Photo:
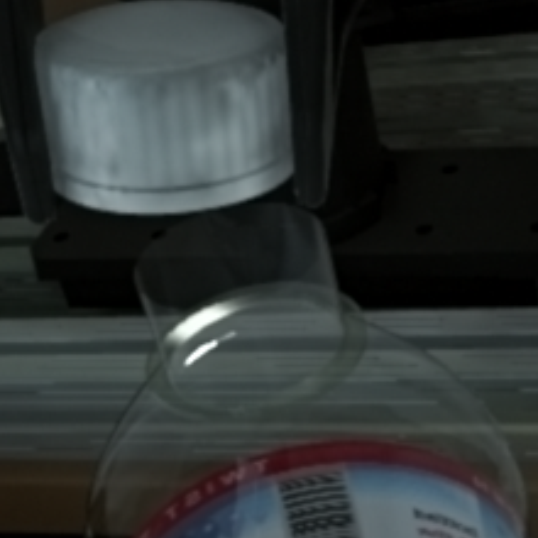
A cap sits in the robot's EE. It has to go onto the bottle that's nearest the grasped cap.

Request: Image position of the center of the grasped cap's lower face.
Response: (174, 163)

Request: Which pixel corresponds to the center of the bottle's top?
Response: (254, 343)

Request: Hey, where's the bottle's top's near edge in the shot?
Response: (273, 407)

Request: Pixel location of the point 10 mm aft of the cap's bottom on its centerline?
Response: (164, 74)

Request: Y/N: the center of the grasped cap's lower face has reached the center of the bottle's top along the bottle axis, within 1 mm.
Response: no

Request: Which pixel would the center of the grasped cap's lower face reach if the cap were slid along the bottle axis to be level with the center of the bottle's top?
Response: (236, 378)

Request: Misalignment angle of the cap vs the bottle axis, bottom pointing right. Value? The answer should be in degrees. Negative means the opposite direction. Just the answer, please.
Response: -10

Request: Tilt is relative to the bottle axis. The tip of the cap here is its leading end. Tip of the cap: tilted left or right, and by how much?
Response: Left by 10°

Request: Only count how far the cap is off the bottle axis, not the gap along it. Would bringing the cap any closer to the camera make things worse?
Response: Yes

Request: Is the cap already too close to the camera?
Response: Yes

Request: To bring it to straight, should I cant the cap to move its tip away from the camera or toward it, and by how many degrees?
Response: Tip away from the camera, 5°

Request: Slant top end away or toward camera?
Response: toward
